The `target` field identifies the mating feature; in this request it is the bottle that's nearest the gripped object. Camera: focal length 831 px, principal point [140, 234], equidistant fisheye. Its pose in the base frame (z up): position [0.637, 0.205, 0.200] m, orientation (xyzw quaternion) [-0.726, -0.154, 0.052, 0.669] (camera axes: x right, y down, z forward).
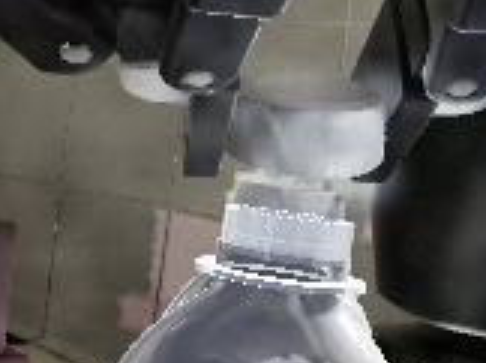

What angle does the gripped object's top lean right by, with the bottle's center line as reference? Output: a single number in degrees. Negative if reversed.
-2

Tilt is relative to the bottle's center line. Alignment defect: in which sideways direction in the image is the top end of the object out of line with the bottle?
Left

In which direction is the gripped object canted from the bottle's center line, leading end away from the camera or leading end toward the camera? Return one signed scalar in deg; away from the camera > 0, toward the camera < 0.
21

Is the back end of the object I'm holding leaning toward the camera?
Yes.

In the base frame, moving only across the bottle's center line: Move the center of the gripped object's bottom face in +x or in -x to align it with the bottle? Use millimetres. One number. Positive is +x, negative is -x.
-0.5

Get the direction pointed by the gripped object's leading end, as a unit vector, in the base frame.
[-0.01, 0.35, -0.94]

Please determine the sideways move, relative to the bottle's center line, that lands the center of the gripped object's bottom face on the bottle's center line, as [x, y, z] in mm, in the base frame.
[-0.5, 0.4, 0.0]

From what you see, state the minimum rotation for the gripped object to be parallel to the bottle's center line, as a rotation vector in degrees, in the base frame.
[-21, 0, 0]
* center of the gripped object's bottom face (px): [300, 148]
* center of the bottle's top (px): [289, 214]
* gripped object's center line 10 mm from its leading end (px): [306, 96]
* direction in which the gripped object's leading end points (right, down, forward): [-0.02, 0.90, 0.43]
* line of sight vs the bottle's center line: 87°
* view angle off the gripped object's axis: 71°

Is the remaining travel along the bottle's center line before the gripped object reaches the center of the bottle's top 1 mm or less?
no
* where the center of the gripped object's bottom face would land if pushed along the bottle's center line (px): [291, 214]
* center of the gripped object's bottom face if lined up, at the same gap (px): [298, 148]
